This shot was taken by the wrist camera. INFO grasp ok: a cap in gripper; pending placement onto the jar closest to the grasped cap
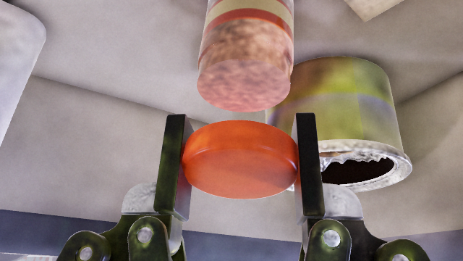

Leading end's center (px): [240, 153]
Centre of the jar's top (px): [242, 89]
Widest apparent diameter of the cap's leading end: 113 px
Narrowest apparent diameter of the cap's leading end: 59 px
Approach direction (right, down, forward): [0.05, -0.90, 0.44]
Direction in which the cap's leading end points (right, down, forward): [0.06, -0.82, 0.58]
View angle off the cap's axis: 59.0 deg
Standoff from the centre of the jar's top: 29.2 mm
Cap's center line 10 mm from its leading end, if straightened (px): [239, 178]
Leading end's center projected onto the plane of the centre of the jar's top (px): [243, 89]
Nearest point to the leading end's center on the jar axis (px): [240, 152]

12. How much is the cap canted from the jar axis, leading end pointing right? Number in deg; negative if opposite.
0.4

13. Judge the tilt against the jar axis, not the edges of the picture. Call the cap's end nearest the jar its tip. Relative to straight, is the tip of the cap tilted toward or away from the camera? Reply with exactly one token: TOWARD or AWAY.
AWAY

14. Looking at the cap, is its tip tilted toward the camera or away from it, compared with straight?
away

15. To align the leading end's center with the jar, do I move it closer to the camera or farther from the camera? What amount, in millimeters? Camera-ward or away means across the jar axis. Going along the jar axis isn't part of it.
0.4 mm closer
